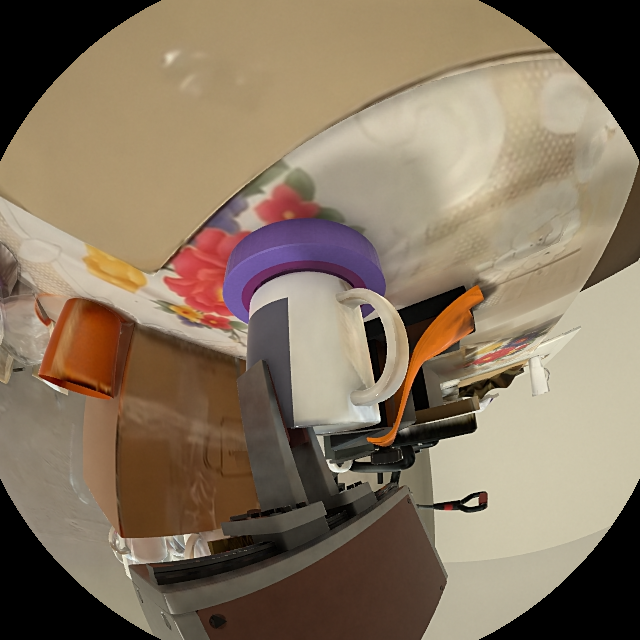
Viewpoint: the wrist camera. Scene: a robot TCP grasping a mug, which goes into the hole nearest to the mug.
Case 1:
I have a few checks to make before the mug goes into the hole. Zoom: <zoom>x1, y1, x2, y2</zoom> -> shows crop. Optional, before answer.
<zoom>140, 200, 410, 470</zoom>
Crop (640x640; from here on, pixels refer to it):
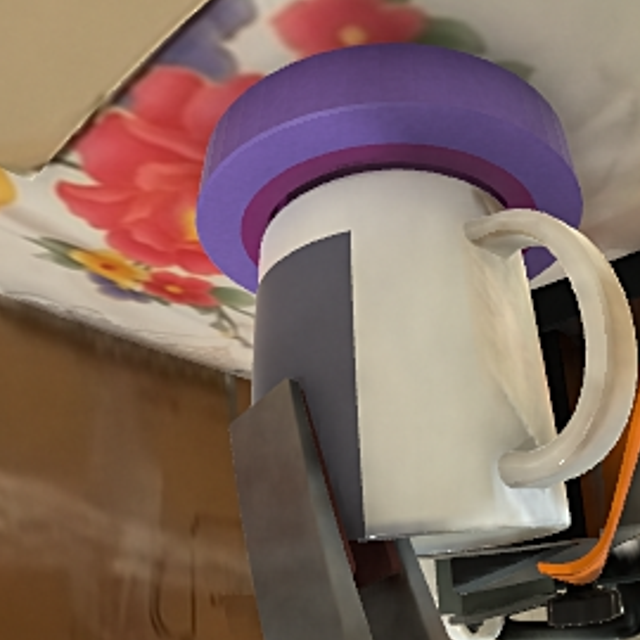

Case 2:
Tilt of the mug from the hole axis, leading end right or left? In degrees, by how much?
Left, 1.3 degrees

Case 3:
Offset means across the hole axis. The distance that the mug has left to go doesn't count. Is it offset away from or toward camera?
Toward

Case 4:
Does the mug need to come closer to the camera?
No.

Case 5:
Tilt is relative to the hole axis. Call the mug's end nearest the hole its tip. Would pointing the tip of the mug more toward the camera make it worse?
No

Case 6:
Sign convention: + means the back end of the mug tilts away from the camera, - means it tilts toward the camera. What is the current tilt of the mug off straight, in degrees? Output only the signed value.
-2.2

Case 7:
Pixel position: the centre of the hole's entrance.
(390, 241)

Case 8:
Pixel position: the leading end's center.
(388, 243)

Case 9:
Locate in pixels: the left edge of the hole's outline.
(266, 248)

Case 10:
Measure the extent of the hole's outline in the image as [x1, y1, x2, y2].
[264, 162, 514, 296]

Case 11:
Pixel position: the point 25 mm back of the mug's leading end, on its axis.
(394, 313)

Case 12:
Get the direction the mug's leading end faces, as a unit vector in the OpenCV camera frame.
[-0.09, -0.87, 0.49]

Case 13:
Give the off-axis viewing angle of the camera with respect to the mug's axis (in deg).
56.5 degrees

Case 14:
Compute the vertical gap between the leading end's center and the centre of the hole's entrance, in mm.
3.1 mm

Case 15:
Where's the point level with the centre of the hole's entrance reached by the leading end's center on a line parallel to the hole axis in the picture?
(388, 235)
